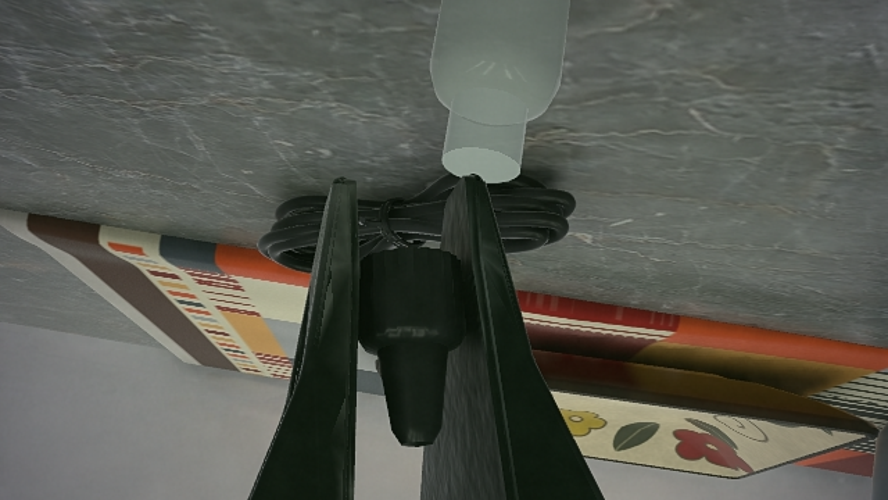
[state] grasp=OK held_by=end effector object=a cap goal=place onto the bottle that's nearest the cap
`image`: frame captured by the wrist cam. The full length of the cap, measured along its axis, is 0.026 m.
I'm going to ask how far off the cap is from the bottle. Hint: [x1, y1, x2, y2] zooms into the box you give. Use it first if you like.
[230, 0, 730, 500]
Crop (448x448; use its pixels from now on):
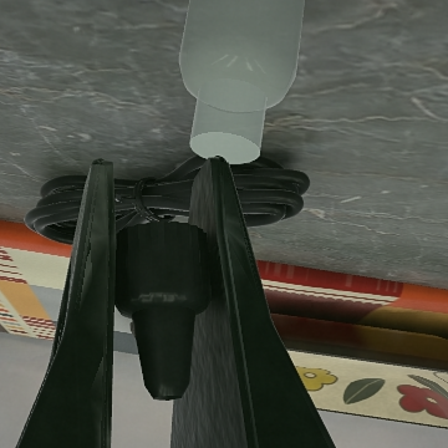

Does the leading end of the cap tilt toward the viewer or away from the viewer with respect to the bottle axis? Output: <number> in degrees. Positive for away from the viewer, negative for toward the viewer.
+2

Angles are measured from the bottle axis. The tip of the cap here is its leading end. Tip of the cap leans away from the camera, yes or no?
Yes

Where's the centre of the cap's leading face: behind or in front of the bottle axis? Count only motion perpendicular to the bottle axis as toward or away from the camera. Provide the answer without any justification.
behind

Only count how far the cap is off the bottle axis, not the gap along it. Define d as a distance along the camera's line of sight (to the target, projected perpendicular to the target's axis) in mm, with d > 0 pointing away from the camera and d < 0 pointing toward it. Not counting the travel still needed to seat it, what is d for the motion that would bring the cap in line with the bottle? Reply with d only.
-3

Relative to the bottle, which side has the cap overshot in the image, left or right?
Left

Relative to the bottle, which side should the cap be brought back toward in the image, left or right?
Right

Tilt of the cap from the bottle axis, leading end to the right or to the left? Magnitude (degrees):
12° left

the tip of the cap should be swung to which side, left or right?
right

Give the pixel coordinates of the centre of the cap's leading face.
(159, 237)

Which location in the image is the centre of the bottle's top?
(224, 148)

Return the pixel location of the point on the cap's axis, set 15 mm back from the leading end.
(164, 329)

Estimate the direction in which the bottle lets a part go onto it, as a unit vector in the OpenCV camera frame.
[0.15, -0.93, 0.33]

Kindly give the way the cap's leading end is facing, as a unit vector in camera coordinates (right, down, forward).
[-0.06, -0.93, 0.36]

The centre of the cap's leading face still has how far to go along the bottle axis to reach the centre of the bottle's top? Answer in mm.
16 mm

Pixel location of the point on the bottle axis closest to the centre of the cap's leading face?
(211, 239)

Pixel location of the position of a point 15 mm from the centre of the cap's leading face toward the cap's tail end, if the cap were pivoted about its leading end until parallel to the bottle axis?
(143, 328)

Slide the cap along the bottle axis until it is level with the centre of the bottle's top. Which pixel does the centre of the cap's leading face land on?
(175, 149)
